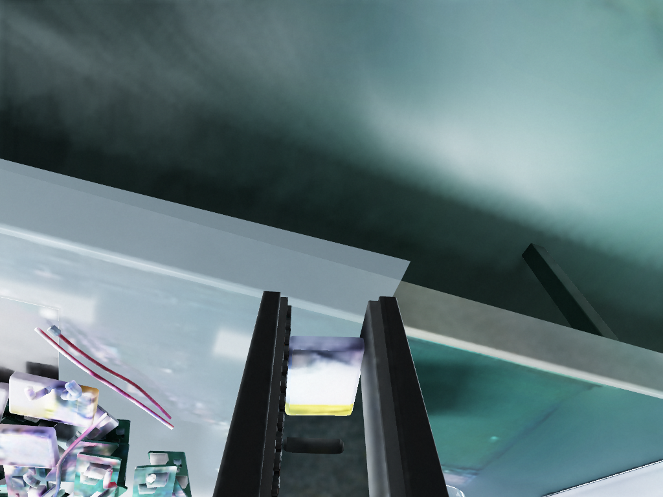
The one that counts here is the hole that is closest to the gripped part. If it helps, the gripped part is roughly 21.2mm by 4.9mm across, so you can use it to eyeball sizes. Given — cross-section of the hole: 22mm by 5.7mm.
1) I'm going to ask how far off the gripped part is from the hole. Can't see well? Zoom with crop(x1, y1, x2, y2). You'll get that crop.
crop(190, 277, 410, 497)
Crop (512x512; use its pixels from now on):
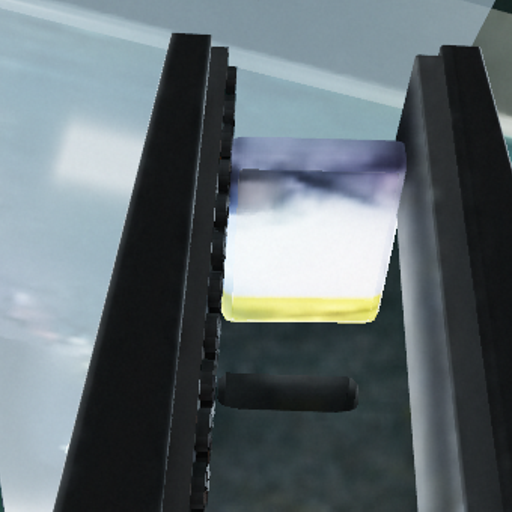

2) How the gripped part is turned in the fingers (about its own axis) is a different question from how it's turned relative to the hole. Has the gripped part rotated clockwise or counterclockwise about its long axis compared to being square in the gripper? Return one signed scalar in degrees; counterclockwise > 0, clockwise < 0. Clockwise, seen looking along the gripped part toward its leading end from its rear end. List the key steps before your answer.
Across its leading end, its midline runs from (221, 310) to (375, 311)
Square in the fingers, that would run from (222, 308) to (375, 313)
So it's rolled about 1° counterclockwise
Answer: 1

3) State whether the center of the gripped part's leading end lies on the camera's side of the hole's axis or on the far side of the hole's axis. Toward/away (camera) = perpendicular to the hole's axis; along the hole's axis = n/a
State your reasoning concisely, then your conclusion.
Leading end at (299, 311), hole at (288, 392)
Gap along the axis ≈ 26.1 mm
Pushed straight in, it lands at (284, 413)
Its miss has a component of 21.6 px towards the camera
Scale that way ≈ 6.38 px/mm
Offset = 21.6 / 6.38 = 3.4 mm
Answer: Camera's side

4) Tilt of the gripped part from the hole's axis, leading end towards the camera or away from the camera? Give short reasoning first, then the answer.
If it were straight, the gripped part would be seen about 34° from end-on
It's seen about 32° from end-on
Its rear end leans 34 - 32 = 2° towards the camera, so its leading end points away from the camera
Answer: Away

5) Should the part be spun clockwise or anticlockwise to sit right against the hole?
clockwise

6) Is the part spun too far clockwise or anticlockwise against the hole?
anticlockwise
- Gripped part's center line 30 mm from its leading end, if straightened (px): (320, 159)
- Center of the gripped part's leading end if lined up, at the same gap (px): (303, 289)
